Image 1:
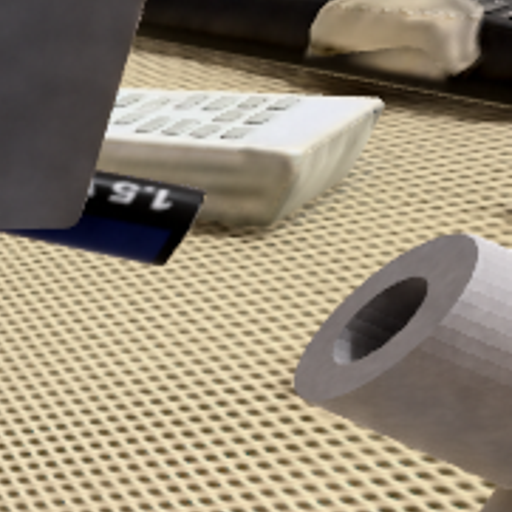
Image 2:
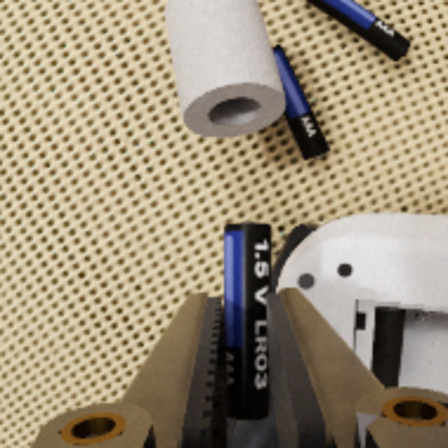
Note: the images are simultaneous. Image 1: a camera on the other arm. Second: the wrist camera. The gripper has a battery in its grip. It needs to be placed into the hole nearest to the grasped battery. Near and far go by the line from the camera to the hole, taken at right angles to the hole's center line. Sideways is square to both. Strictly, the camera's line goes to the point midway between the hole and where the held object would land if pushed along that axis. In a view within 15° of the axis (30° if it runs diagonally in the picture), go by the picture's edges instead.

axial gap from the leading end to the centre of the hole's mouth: 29.5 mm
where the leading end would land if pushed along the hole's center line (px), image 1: [378, 310]
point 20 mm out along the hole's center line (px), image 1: [247, 265]
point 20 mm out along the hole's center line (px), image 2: [250, 184]
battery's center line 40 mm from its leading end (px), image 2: [247, 401]
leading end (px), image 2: [247, 223]
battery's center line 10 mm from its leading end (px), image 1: [112, 215]
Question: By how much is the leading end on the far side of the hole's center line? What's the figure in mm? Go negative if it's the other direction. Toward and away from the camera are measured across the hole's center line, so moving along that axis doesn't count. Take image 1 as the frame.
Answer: 2.1
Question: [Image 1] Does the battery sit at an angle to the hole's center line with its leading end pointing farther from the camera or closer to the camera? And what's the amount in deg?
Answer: closer, 14°
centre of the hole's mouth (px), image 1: [378, 320]
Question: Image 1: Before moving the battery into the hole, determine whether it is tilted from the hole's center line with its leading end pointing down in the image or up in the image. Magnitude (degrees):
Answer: up, 11°
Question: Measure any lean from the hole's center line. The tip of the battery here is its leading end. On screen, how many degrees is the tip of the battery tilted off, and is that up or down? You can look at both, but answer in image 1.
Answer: 11°, up
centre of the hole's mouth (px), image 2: [234, 112]
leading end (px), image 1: [187, 230]
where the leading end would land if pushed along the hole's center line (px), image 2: [225, 112]
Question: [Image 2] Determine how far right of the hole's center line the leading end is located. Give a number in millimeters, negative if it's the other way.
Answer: -2.3
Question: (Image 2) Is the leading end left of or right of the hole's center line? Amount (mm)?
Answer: left, 2.3 mm
